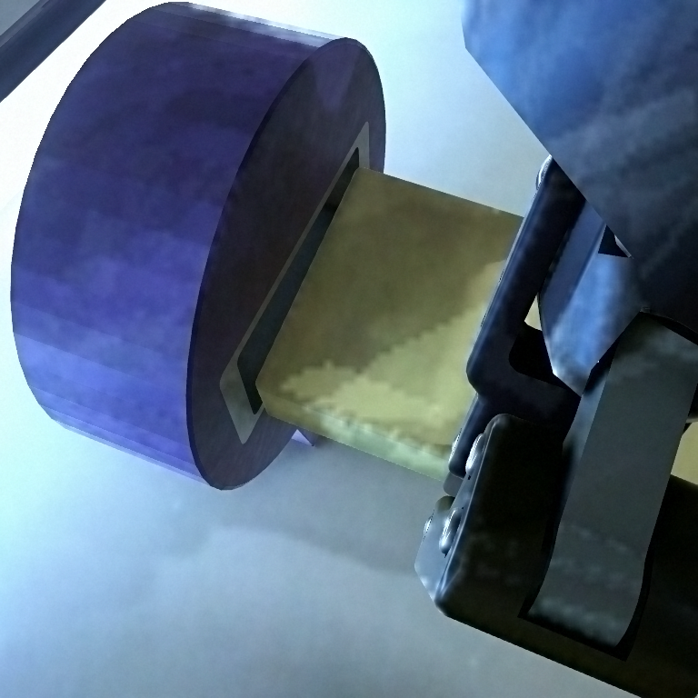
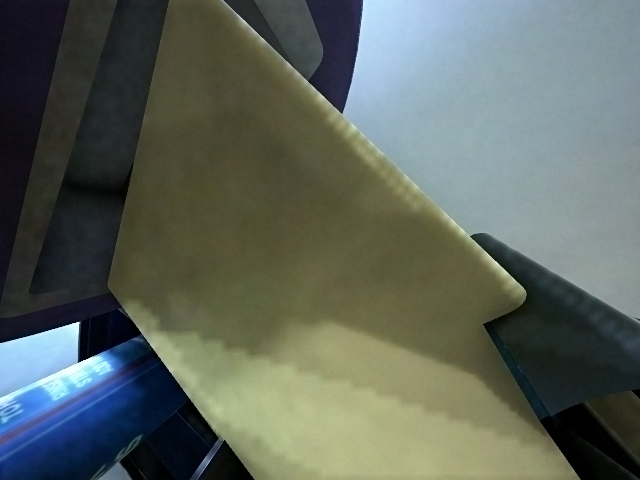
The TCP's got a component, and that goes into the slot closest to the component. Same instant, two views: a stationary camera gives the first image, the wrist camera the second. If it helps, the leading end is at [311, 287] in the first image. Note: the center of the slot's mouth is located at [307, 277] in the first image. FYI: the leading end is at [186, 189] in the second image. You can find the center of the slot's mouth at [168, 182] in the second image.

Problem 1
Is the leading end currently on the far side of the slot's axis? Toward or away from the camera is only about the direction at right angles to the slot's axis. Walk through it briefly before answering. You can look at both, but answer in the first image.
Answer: The first image: leading end at [311, 287], slot at [307, 277]
The second image: leading end at [186, 189], slot at [168, 182]
Let g be the gap along the axis, d the offset away from the first image's camera, and s the offset downward in the first image
s ≈ 2.4 mm
In the first image it looks 1.7 mm out along the axis: 0.95 g + 0.31 d = 1.7
In the second image it looks 2.2 mm across the axis (right is positive): 0.98 d - 0.21 s = 2.2
Solving: g = 0.9 mm, d = 2.8 mm
Answer: Yes
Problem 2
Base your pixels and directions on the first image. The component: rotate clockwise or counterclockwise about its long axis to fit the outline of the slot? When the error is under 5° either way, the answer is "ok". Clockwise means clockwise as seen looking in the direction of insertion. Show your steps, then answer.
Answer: Across its leading end, its midline runs from [258, 400] to [358, 188]
Matched to the slot, that would run from [256, 393] to [357, 198]
So it's rolled about 8° counterclockwise
Answer: Clockwise
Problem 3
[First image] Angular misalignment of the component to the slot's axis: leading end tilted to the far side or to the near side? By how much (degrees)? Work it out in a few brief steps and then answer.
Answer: If it were straight, the component would be seen about 73° from end-on
It's seen about 76° from end-on
Its tail end leans 76 - 73 = 3° to the far side, so its leading end points to the near side
Answer: 3° to the near side
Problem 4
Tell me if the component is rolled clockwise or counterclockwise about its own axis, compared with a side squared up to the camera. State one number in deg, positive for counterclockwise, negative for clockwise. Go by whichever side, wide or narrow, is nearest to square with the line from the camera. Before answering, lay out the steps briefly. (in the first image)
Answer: Across its leading end, its midline runs from [258, 400] to [358, 188]
Square to the camera, that would run from [270, 407] to [352, 165]
So it's rolled about 25° clockwise
Answer: -25
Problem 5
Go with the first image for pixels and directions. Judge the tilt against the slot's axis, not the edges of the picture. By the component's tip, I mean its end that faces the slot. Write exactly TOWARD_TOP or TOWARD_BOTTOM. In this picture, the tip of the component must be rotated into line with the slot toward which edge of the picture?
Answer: TOWARD_BOTTOM
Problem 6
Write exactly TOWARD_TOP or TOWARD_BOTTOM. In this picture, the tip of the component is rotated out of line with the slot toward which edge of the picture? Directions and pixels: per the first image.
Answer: TOWARD_TOP
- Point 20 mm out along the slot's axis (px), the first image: [380, 299]
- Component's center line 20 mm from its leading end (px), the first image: [382, 312]
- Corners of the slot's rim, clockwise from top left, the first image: [358, 143], [360, 215], [254, 417], [235, 361]
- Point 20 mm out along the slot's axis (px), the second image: [218, 250]
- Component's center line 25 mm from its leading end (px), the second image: [252, 266]
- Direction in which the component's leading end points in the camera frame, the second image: [-0.68, -0.73, 0.10]
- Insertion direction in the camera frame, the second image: [-0.65, -0.74, 0.16]
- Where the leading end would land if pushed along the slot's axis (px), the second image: [184, 187]
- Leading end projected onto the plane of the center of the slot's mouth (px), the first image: [308, 287]
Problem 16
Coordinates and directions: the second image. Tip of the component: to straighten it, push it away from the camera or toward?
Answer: Away
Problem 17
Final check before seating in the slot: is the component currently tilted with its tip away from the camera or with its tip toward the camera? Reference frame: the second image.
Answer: It is tilted with its tip 2° toward the camera.
